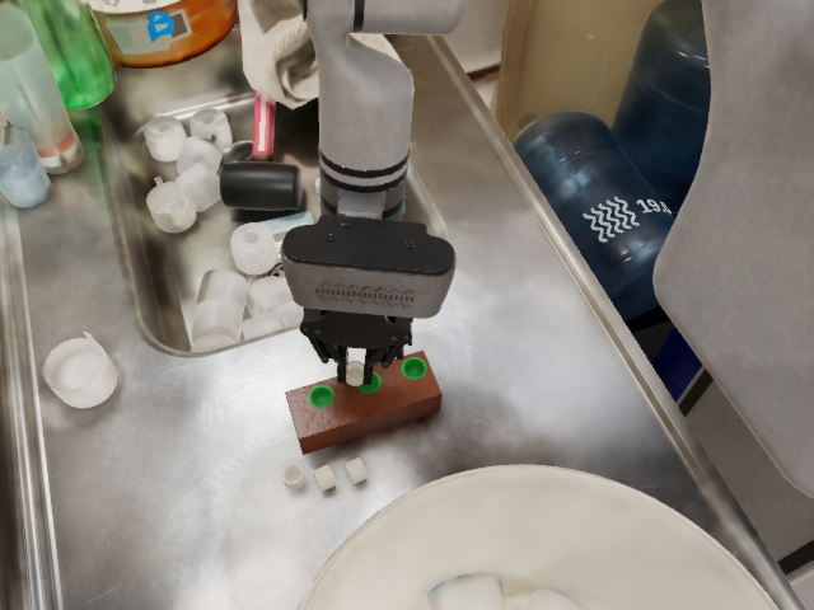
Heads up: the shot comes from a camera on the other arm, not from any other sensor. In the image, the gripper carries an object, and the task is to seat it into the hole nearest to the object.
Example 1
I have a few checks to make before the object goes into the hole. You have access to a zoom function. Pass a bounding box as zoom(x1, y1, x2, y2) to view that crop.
zoom(280, 320, 410, 450)
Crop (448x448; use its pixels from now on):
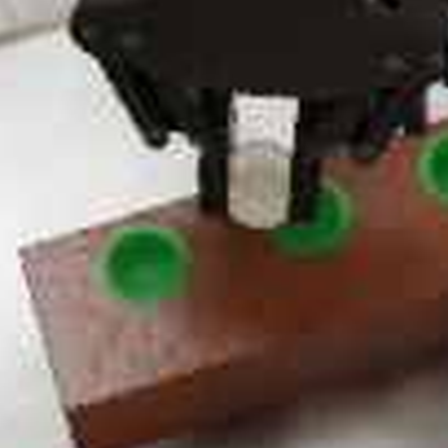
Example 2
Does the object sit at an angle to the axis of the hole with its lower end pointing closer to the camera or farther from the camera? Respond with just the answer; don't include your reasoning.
Farther
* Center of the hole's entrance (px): x=305, y=214
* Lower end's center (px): x=260, y=193
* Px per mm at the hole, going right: 3.9
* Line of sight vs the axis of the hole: 28°
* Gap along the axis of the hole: 10.4 mm
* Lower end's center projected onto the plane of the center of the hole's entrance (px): x=262, y=213
